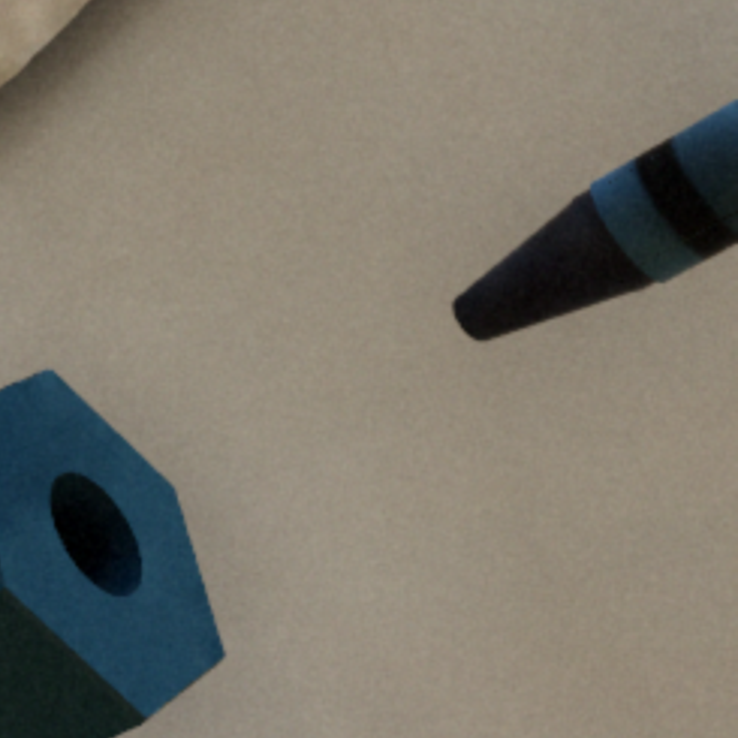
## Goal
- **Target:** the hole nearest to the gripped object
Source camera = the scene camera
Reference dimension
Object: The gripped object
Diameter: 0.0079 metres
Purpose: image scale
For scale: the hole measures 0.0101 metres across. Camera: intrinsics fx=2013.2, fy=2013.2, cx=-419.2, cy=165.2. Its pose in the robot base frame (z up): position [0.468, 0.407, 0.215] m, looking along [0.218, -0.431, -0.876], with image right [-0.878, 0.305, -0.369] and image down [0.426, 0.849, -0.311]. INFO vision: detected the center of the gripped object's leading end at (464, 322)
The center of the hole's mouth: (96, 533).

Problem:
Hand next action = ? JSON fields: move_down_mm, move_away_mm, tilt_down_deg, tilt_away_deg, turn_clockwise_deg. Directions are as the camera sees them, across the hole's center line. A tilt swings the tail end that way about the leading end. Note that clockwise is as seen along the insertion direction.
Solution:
{"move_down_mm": 0.7, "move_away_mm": -8.5, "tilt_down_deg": 1, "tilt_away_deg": -1, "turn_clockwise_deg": 0}
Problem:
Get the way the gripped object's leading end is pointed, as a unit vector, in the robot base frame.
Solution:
[0.90, 0.01, -0.44]
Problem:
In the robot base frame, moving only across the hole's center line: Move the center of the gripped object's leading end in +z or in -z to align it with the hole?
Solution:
+z
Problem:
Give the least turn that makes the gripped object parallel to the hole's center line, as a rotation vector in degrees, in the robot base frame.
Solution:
[0, 0, -1]
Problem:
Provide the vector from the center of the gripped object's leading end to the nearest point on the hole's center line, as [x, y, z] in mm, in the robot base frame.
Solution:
[3.6, 2.6, 7.2]
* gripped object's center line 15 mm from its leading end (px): (663, 212)
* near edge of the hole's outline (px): (65, 550)
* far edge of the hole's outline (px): (125, 517)
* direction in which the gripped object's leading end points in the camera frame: [-0.62, 0.53, 0.58]
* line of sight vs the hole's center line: 60°
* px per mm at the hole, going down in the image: 13.8
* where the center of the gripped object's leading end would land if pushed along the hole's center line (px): (139, 499)
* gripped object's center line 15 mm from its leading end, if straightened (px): (664, 214)
